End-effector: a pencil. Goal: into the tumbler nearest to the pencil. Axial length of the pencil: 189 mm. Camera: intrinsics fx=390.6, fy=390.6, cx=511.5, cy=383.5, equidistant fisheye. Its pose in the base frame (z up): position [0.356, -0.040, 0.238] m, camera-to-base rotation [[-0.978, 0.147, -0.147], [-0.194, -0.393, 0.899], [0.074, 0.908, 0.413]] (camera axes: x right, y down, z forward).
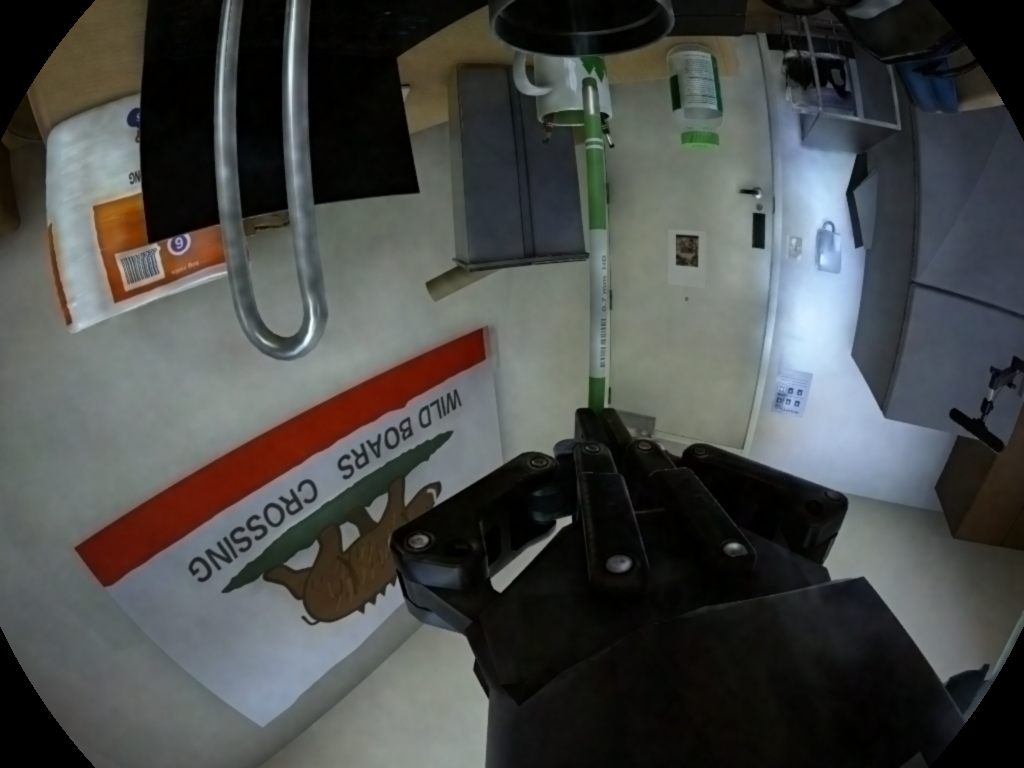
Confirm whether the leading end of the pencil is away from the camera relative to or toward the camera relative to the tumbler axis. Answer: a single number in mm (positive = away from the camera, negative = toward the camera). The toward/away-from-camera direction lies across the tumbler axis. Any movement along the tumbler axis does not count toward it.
-1.5
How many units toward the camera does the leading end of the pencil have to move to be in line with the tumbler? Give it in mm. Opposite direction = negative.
-1.5
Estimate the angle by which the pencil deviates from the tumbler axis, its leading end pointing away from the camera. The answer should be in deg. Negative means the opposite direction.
+9
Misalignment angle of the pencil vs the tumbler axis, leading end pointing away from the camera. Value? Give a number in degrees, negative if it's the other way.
+9
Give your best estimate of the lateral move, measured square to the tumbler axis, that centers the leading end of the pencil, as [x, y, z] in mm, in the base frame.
[-0.5, 1.4, 0.0]
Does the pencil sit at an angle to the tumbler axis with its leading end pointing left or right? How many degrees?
1 deg right
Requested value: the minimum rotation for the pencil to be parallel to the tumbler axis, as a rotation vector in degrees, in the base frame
[-8, -4, 0]
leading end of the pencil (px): (589, 79)
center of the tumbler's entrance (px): (582, 26)
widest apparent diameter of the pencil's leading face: 15 px
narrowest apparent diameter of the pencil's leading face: 6 px
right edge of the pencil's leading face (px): (596, 79)
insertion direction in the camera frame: [-0.07, -0.91, -0.41]
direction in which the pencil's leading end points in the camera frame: [-0.03, -0.96, -0.27]
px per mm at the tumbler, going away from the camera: 0.9
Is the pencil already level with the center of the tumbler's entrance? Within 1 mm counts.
no
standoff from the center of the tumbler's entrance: 28.0 mm
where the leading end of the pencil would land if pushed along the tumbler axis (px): (582, 25)
